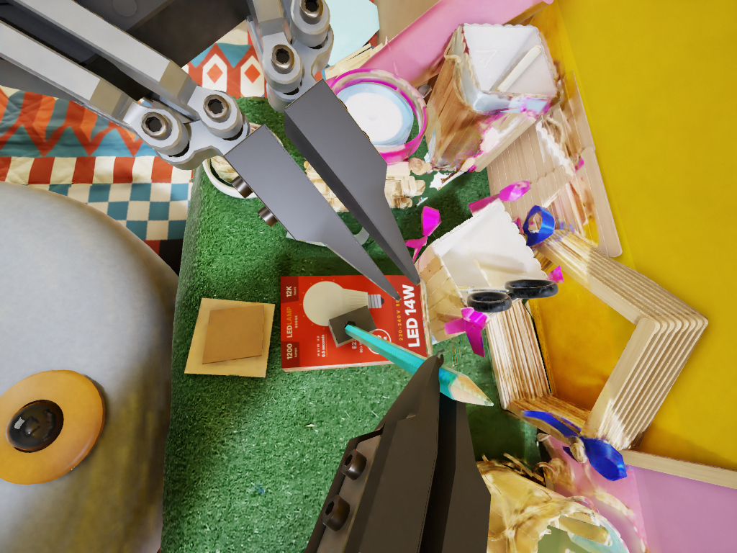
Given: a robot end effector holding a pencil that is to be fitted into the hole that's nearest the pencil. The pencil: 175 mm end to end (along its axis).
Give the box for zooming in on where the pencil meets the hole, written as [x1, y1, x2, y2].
[300, 300, 400, 400]
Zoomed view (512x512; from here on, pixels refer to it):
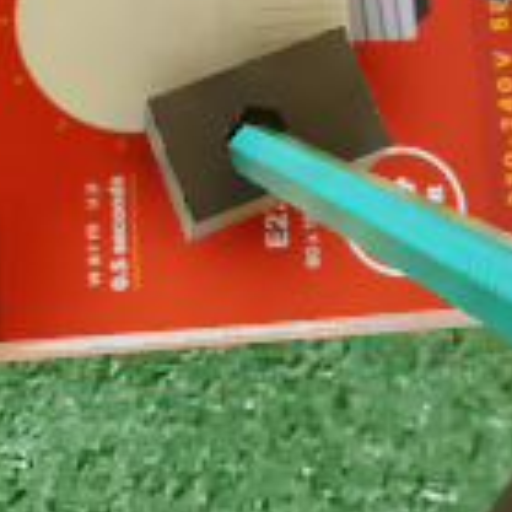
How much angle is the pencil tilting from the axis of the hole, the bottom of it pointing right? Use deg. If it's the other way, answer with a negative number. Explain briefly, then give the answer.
Bottom at (253, 149)
50 mm back along its center line: (337, 193)
If it were straight, that would be at (283, 89)
The difference has a component of 55.5 px right
At about 8.68 px/mm, that's 55.5 / 8.68 = 6.4 mm
Its upper end leans asin(6.4 / 50) = 7° that way, so its bottom points left
So: -7
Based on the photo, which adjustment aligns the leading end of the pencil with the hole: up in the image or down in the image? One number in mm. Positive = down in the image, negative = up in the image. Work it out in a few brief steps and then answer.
Bottom at (253, 149), hole at (257, 136)
Gap along the axis ≈ 2.6 mm
Pushed straight in, it lands at (252, 151)
Its miss has a component of 15.6 px down in the image
Scale that way ≈ 6.98 px/mm
Offset = 15.6 / 6.98 = 2.2 mm
So: -2.2
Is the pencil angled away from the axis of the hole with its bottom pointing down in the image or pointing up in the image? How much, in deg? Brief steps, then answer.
Bottom at (253, 149)
50 mm back along its center line: (337, 193)
If it were straight, that would be at (283, 89)
The difference has a component of 100.3 px down in the image
At about 8.73 px/mm, that's 100.3 / 8.73 = 11.5 mm
Its upper end leans asin(11.5 / 50) = 13° that way, so its bottom points up in the image
So: up, 13°
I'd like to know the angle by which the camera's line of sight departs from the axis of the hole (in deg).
9°
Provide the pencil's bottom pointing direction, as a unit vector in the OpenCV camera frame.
[-0.24, 0.05, 0.97]
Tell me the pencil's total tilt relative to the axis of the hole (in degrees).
15°
